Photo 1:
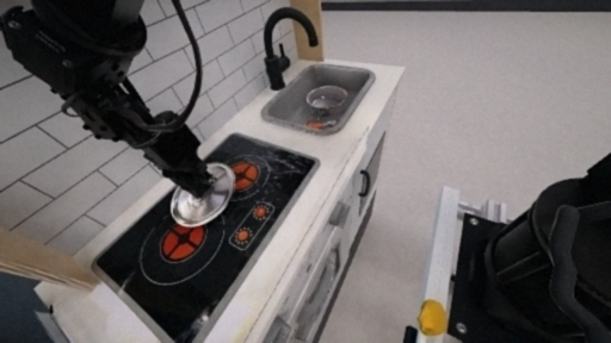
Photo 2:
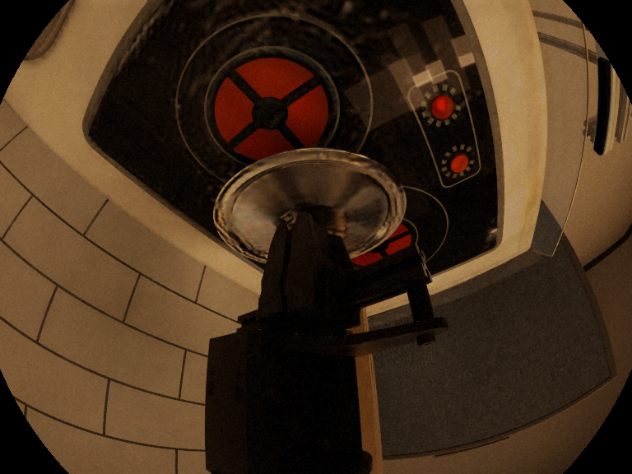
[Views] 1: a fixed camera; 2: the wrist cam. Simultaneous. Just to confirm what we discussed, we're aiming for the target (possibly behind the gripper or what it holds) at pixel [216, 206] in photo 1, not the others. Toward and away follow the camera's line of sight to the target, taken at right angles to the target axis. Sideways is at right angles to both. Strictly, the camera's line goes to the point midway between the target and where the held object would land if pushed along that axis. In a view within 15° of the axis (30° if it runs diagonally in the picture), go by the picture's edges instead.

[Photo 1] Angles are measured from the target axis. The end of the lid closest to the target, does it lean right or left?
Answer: It leans right.
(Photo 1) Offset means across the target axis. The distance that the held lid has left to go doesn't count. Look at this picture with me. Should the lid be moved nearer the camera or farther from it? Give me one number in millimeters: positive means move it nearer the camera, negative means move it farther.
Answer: +20.6 mm
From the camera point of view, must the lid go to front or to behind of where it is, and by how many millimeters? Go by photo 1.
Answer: To front, 20.6 mm
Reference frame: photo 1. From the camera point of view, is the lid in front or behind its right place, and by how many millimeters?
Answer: Behind, 20.6 mm
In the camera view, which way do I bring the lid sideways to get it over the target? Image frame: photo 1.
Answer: To the right
